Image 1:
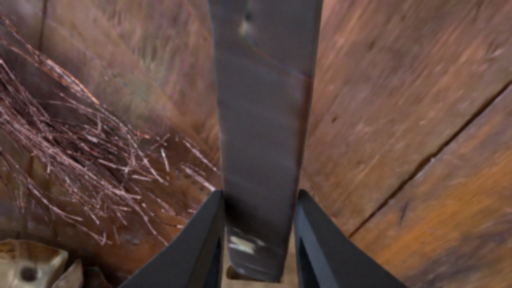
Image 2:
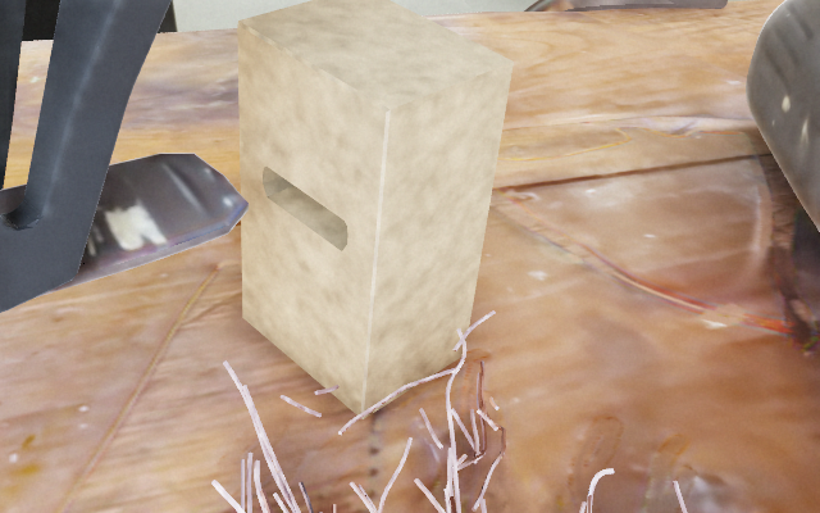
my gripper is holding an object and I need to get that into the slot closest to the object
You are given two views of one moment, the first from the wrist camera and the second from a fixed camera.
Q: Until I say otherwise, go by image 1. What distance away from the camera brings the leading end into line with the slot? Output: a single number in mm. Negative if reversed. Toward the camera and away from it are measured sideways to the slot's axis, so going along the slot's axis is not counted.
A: +12.9
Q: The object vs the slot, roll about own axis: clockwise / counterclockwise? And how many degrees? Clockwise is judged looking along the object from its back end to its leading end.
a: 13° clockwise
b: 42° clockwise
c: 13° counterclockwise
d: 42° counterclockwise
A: a
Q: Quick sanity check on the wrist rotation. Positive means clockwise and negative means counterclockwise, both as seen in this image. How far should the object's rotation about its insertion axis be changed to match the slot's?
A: -13°
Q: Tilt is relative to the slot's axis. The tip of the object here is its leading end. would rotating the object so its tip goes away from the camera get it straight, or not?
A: no
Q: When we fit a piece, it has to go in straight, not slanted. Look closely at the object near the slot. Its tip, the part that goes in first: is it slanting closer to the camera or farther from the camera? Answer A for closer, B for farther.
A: B
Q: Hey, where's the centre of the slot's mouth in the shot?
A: (255, 273)
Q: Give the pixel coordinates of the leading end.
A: (254, 275)
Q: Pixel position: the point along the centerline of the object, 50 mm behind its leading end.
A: (256, 201)
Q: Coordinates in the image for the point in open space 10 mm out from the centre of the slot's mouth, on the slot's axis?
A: (255, 261)
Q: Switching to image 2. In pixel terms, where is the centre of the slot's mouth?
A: (303, 208)
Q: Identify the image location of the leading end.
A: (229, 185)
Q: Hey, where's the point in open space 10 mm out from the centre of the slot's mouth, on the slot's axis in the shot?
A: (266, 224)
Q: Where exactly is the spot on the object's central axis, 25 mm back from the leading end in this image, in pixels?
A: (114, 218)
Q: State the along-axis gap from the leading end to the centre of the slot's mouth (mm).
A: 18.7 mm
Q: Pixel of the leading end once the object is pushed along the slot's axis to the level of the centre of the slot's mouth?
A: (304, 155)
